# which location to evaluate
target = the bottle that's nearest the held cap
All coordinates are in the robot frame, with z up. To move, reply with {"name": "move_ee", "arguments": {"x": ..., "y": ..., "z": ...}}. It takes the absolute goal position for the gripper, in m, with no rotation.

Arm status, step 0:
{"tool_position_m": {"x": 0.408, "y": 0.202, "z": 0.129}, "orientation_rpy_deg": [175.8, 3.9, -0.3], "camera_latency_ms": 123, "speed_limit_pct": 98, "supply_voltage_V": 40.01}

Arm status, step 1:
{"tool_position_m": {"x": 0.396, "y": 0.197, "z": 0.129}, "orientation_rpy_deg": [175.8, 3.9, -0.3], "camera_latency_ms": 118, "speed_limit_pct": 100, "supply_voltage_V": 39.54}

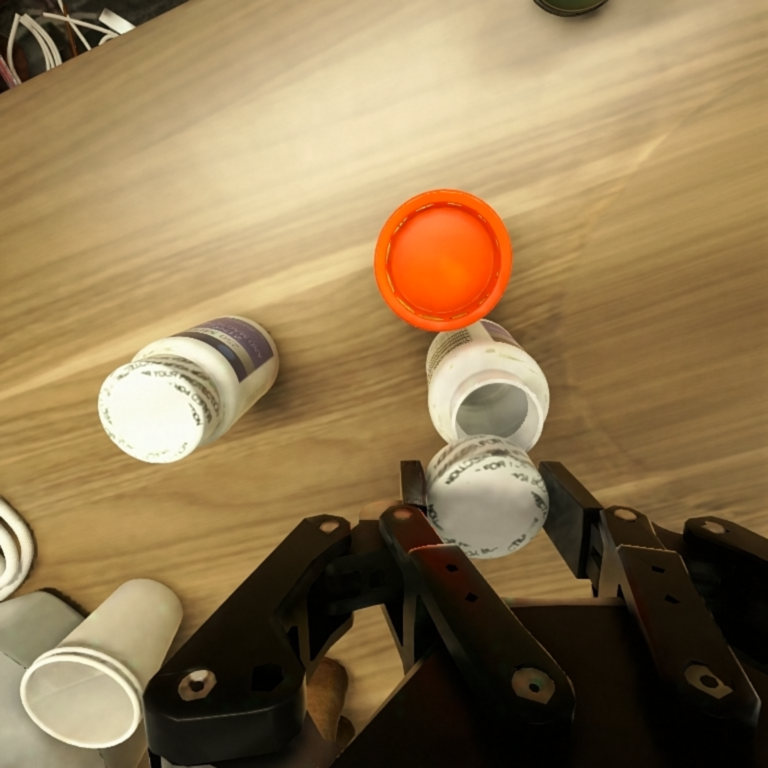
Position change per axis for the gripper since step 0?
{"x": -0.012, "y": -0.005, "z": 0.000}
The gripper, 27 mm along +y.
{"name": "move_ee", "arguments": {"x": 0.396, "y": 0.224, "z": 0.129}}
